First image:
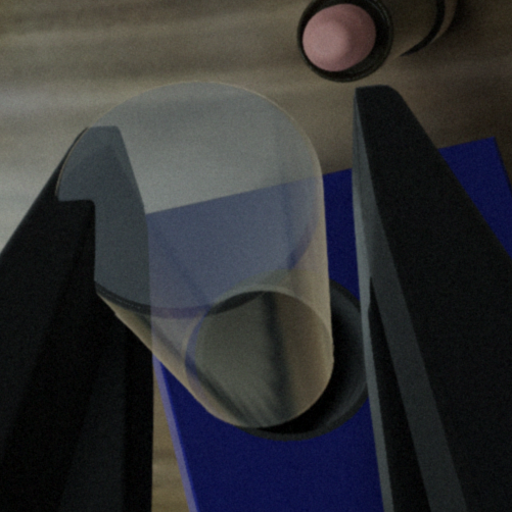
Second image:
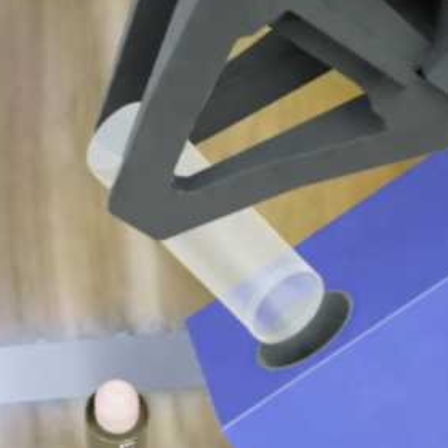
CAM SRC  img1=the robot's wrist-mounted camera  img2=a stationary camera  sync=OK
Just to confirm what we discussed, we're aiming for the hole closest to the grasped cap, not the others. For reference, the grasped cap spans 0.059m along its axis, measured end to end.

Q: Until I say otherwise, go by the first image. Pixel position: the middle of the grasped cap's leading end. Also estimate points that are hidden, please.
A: [258, 357]
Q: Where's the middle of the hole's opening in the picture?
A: [288, 353]
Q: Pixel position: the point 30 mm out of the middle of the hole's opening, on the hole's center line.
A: [324, 313]
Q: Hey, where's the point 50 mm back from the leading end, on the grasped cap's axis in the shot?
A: [212, 231]
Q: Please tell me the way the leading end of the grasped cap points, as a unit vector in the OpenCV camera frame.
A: [0.09, 0.27, 0.96]
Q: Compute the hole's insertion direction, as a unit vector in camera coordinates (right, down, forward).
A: [-0.10, 0.22, 0.97]
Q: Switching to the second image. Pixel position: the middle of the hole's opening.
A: [304, 329]
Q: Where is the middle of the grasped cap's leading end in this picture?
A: [288, 307]
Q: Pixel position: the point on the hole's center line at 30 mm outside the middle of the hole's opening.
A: [230, 227]
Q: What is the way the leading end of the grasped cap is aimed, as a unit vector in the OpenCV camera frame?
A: [0.59, 0.58, 0.56]
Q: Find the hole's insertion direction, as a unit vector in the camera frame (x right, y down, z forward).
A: [0.54, 0.72, 0.43]
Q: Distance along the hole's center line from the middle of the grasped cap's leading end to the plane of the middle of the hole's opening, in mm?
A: 9.3 mm
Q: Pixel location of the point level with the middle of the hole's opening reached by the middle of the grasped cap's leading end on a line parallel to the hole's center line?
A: [311, 338]
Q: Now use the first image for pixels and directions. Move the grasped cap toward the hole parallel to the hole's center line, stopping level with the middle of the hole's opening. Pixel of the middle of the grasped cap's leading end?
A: [251, 367]
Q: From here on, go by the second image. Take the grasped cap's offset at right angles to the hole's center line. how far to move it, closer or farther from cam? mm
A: farther, 5.7 mm
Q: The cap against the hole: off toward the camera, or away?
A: toward the camera
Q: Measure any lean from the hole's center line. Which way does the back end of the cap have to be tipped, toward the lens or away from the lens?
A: Away from the lens
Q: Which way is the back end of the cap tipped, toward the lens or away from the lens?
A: Toward the lens
